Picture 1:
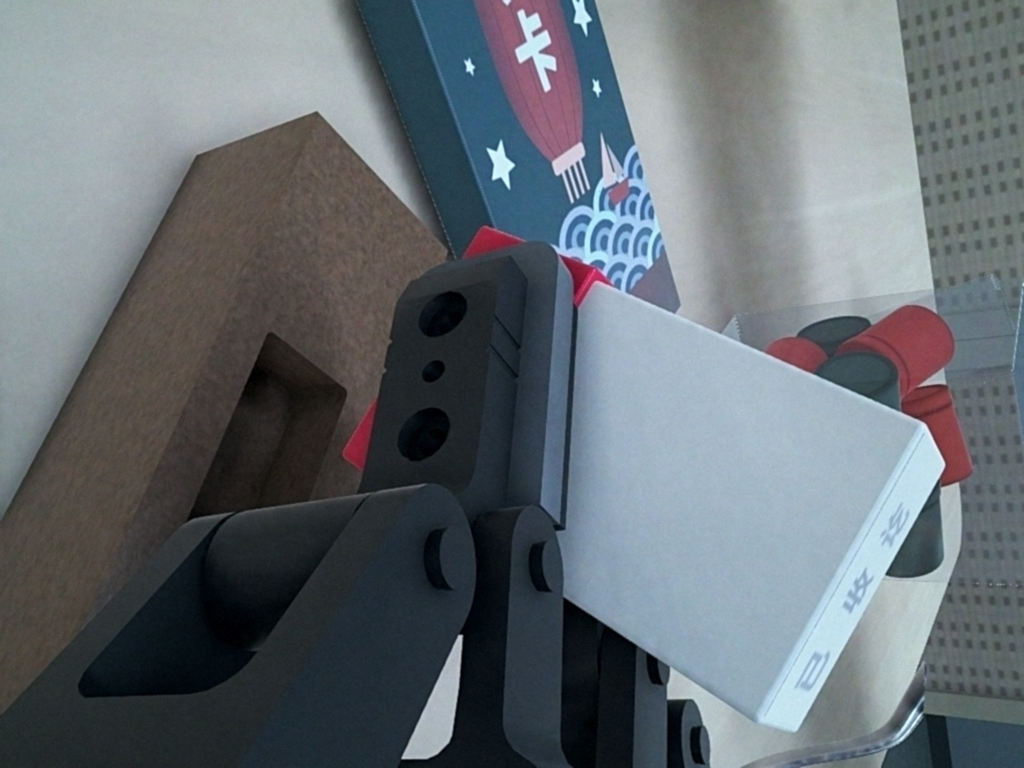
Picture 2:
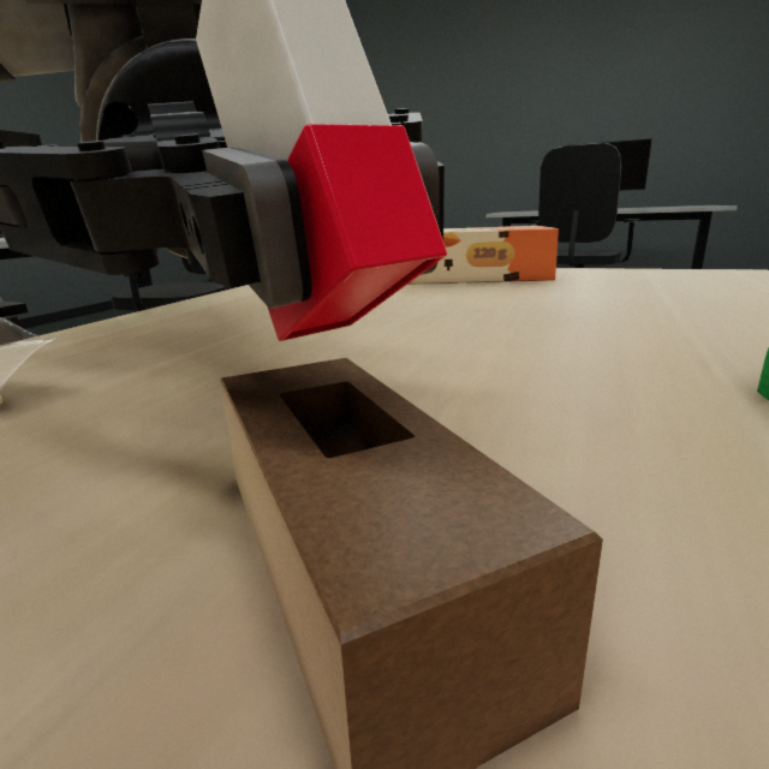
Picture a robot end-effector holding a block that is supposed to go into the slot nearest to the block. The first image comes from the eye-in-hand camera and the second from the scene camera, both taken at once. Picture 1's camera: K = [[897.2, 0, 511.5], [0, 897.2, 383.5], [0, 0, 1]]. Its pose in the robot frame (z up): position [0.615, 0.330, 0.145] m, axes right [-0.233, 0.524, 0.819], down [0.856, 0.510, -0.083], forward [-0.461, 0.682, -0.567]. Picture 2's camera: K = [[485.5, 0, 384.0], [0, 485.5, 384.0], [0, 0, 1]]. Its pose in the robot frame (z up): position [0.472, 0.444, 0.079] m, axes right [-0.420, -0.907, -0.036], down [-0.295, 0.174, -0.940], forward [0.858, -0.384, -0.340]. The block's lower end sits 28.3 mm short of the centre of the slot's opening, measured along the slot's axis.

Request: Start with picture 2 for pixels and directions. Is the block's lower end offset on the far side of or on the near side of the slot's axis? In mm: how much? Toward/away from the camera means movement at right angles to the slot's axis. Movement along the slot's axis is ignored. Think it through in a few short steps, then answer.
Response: Picture 2: leading end at [351, 304], slot at [339, 412]
Picture 1: leading end at [447, 362], slot at [267, 470]
Let g be the gap along the axis, d the offset away from picture 2's camera, and s the offset to the right in picture 2
s ≈ 4.0 mm
In picture 2 it looks 19.3 mm out along the axis: 0.92 g + 0.39 d - 0.01 s = 19.3
In picture 1 it looks 25.9 mm out along the axis: 0.64 g - 0.57 d - 0.52 s = 25.9
Solving: g = 28.3 mm, d = -17.3 mm
Answer: 17.3 mm to the near side
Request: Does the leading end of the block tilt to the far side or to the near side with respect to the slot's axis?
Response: near side
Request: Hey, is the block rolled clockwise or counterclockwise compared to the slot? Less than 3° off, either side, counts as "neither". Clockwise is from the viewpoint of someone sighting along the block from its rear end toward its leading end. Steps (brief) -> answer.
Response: Across its leading end, its midline runs from [307, 313] to [392, 296]
Matched to the slot, that would run from [305, 315] to [394, 294]
So it's rolled about 8° counterclockwise
Answer: counterclockwise
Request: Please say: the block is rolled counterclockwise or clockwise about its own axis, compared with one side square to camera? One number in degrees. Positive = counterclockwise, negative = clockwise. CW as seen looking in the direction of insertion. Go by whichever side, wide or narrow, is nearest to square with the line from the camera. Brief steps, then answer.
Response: Across its leading end, its midline runs from [307, 313] to [392, 296]
Square to the camera, that would run from [305, 319] to [398, 289]
So it's rolled about 29° counterclockwise
Answer: 29
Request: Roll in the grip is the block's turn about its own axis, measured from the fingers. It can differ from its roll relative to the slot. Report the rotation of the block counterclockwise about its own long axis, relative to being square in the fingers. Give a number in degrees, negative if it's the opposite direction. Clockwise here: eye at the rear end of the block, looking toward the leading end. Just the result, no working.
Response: 9
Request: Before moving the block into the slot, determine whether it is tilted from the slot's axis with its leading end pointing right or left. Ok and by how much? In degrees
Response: 14° right
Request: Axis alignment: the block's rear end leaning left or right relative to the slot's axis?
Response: left
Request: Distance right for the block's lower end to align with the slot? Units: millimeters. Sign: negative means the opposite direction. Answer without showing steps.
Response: -4.0
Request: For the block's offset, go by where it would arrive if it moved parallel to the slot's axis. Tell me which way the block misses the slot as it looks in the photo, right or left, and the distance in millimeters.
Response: Right, 4.0 millimeters
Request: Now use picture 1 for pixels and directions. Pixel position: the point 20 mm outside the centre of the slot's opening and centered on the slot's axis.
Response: [361, 466]
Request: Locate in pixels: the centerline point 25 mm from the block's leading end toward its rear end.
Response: [570, 429]
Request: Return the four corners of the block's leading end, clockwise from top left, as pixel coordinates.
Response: [482, 222], [543, 280], [416, 491], [339, 455]
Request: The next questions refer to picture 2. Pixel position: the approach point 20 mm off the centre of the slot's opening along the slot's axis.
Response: [332, 328]
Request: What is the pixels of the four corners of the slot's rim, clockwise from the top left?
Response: [278, 393], [347, 381], [416, 437], [326, 459]
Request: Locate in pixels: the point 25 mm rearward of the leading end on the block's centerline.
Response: [309, 175]
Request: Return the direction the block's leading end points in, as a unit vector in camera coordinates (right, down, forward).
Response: [0.31, 0.95, -0.04]
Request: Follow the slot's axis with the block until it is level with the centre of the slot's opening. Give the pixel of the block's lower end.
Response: [360, 445]
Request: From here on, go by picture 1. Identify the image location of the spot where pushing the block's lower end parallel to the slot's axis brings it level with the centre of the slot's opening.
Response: [314, 379]
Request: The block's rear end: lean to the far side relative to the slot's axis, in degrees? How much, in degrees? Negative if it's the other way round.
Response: -10
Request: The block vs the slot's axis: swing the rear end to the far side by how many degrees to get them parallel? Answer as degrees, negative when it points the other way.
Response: 10
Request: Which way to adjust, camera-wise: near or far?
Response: Near.
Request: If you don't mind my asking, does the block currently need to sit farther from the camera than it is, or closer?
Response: closer
